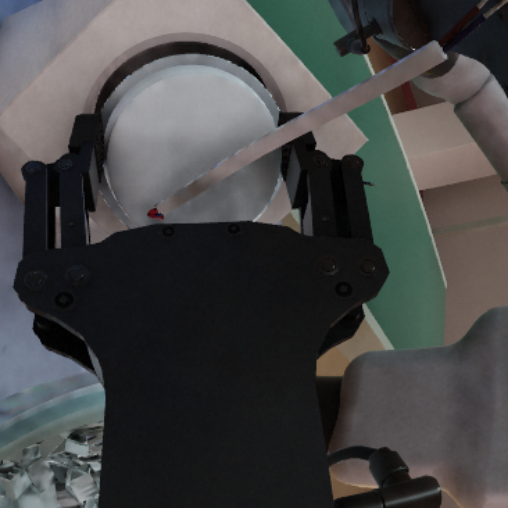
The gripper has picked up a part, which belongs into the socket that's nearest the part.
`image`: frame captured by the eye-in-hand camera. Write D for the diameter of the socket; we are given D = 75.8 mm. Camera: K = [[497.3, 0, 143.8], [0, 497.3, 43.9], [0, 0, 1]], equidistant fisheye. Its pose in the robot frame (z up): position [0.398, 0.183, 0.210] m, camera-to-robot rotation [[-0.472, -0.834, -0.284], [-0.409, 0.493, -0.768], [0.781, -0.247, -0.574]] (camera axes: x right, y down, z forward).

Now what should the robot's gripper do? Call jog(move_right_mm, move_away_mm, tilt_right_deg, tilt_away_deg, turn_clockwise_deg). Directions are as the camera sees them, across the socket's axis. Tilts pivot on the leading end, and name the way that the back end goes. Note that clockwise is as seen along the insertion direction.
jog(-1.5, -3.2, -3, 10, 0)
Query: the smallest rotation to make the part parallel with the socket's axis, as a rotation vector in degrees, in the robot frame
[-7, -3, 8]
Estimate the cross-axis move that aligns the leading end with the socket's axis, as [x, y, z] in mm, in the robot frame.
[3.4, -0.5, -0.6]
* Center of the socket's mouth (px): (185, 138)
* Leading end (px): (190, 152)
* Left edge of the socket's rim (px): (89, 148)
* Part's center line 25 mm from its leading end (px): (196, 163)
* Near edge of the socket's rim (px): (173, 41)
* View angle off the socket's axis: 17°
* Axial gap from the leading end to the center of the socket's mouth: 0.0087 m
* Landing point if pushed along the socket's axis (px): (189, 145)
